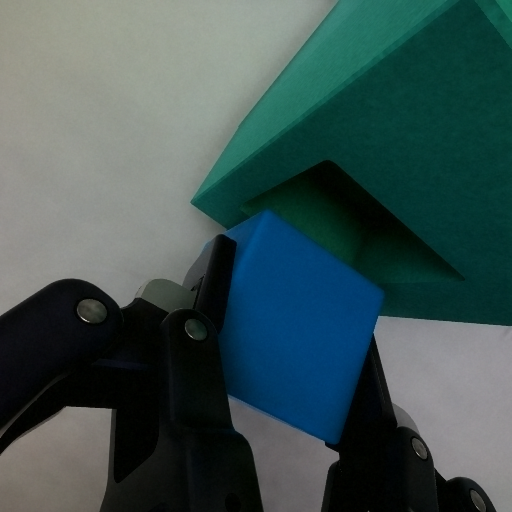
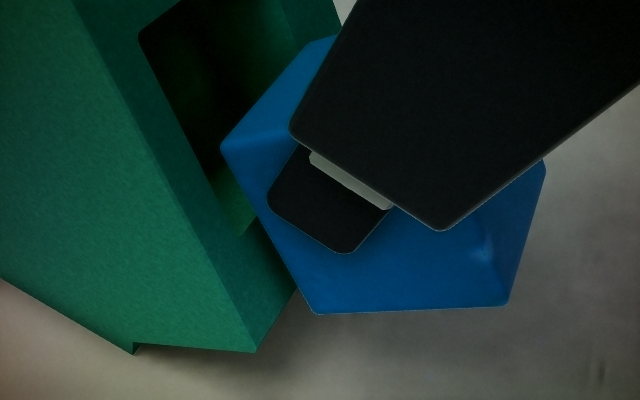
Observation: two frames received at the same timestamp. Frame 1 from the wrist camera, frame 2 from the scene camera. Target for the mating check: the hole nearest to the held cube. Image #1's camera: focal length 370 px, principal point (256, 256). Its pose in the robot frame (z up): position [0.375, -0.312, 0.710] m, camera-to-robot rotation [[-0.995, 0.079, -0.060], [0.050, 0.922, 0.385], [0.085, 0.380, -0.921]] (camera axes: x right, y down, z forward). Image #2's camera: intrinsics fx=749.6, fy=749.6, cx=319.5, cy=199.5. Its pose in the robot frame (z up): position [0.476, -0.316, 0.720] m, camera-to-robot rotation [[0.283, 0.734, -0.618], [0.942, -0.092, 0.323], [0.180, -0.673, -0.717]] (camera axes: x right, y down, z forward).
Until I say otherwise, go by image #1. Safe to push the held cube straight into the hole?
No. Swing the held cube's rear end 4° left and 3° to the far side, pivoting on its leading end. Shift the held cube 10.7 mm right and 24.6 mm to the near side. Then slide it straight in.
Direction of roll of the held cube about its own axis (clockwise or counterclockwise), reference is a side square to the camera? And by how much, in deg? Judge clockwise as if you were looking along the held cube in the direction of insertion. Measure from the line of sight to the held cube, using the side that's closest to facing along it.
Clockwise, 26°
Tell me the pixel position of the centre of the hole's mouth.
(337, 239)
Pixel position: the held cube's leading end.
(288, 263)
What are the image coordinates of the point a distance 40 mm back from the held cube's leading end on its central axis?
(242, 368)
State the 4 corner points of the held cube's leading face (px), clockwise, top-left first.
(206, 240), (268, 205), (388, 291), (300, 300)
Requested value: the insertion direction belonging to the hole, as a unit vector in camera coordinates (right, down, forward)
[0.46, -0.84, 0.30]
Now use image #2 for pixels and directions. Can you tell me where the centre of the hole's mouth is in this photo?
(247, 87)
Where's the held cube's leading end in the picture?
(309, 175)
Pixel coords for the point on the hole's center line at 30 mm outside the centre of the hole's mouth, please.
(359, 70)
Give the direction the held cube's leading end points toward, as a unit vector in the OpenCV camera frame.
[-0.83, 0.12, 0.55]
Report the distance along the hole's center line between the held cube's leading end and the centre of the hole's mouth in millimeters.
5.2 mm
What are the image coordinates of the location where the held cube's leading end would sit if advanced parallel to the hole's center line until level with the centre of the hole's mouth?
(291, 176)
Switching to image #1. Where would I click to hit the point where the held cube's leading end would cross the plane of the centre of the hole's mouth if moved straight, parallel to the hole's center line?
(294, 251)
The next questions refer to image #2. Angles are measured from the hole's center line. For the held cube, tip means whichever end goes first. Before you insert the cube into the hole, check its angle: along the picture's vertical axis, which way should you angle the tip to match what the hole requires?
Up
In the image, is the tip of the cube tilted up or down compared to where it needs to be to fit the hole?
down
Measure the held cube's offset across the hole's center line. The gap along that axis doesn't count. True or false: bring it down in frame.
False
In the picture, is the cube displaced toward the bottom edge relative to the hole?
Yes
